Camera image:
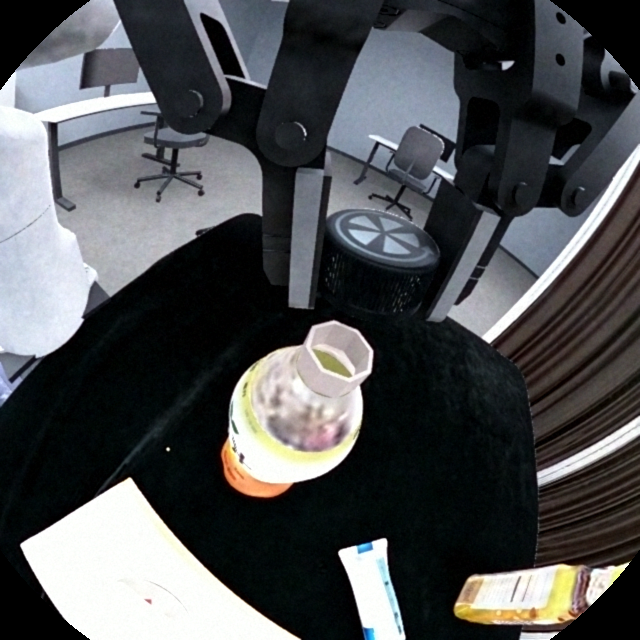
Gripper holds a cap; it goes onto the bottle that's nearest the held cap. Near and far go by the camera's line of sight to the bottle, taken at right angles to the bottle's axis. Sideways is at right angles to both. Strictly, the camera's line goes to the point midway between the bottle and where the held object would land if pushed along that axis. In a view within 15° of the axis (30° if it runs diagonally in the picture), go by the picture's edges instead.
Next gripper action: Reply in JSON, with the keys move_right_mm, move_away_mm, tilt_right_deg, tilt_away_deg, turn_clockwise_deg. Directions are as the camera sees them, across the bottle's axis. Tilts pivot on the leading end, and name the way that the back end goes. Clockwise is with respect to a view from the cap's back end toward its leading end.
{"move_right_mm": 4.2, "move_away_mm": -1.9, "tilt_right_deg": 11, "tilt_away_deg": 6, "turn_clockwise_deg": 0}

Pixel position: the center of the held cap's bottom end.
(369, 281)

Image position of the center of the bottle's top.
(341, 349)

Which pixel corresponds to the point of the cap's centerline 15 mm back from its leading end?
(383, 236)

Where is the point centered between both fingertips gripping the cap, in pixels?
(370, 276)

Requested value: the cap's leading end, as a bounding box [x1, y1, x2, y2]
[313, 250, 420, 323]

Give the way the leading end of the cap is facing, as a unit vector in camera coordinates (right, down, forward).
[-0.13, 0.67, 0.73]

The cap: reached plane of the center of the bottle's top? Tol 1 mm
No

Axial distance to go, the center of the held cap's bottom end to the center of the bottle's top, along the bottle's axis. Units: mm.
27 mm

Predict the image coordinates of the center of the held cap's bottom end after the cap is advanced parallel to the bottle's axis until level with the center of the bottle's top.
(333, 339)
